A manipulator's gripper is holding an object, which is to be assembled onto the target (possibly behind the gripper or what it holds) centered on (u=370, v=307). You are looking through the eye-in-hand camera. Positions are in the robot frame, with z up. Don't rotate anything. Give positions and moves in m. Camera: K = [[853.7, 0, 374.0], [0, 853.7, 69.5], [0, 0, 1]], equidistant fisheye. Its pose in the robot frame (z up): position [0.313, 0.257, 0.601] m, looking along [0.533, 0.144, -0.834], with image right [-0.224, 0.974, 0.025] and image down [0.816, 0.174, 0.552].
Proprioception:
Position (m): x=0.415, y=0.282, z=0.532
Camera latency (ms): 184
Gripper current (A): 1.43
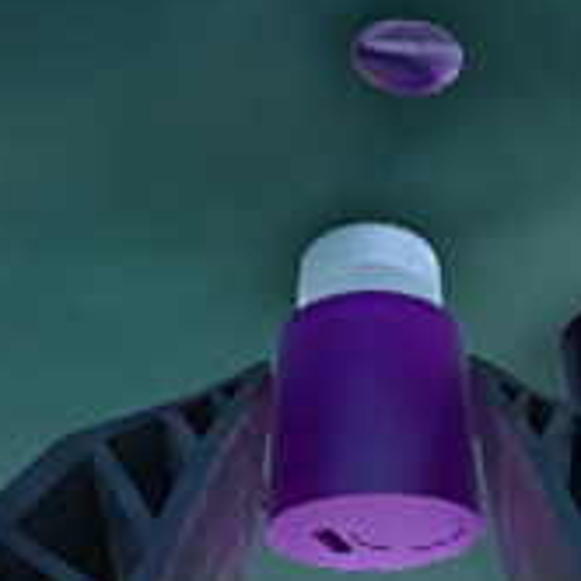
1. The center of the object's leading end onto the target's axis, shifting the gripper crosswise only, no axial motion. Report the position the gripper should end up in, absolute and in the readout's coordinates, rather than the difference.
x=0.420, y=0.284, z=0.532
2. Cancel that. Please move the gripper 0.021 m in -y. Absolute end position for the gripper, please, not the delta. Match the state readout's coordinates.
x=0.415, y=0.261, z=0.532
